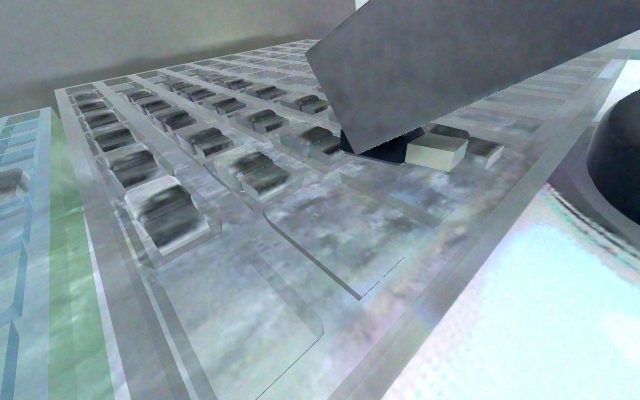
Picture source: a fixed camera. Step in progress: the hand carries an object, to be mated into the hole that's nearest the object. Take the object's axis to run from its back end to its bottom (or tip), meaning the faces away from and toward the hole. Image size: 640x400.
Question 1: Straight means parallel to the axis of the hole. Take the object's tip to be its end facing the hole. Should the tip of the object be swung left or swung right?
It should be swung right.
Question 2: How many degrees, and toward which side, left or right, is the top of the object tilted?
2 degrees, right
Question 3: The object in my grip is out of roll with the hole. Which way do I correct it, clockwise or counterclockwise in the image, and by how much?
Clockwise, by 9°.
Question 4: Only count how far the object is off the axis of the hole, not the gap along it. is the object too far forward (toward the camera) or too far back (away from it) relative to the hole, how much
too far forward, 3 mm
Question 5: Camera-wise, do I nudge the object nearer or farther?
farther
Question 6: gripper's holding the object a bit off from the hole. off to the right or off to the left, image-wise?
to the left
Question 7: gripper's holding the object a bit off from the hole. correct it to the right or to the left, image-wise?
to the right
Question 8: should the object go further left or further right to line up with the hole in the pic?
further right
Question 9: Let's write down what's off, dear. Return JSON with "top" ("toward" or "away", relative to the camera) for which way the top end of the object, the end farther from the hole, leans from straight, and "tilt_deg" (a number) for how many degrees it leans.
{"top": "away", "tilt_deg": 10}
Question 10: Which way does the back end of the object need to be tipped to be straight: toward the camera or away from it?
The back end needs to be tipped toward the camera.
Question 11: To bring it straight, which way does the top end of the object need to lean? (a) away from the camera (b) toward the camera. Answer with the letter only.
b
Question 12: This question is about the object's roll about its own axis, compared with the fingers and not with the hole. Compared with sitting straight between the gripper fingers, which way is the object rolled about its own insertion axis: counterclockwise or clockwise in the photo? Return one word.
clockwise
